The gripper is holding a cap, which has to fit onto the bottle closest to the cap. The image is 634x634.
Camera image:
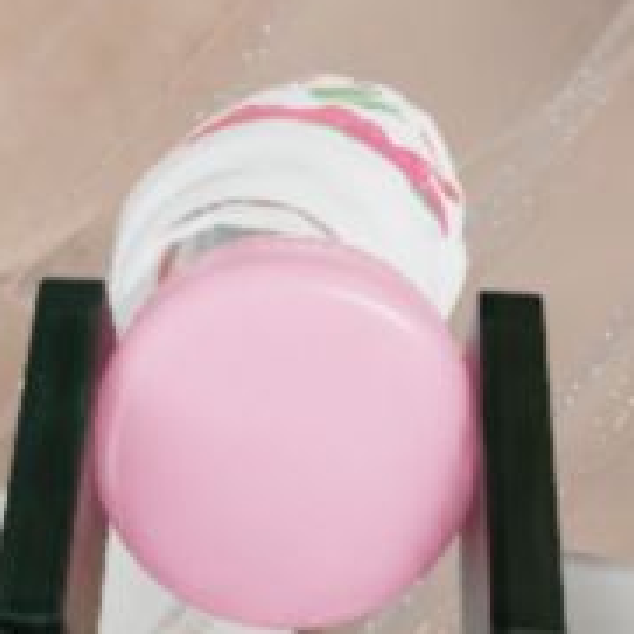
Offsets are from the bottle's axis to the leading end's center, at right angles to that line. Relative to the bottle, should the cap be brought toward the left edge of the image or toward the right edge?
It should be brought toward the left edge.
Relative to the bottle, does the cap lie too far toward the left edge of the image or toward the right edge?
It lies too far toward the right edge.
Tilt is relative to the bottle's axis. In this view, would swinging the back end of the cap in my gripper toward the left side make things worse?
No
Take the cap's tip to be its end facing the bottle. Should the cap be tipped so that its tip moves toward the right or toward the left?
Its tip should move toward the right.
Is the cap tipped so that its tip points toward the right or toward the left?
Its tip points toward the left.
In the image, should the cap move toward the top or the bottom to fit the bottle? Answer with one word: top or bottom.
top
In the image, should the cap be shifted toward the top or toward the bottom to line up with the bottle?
Toward the top
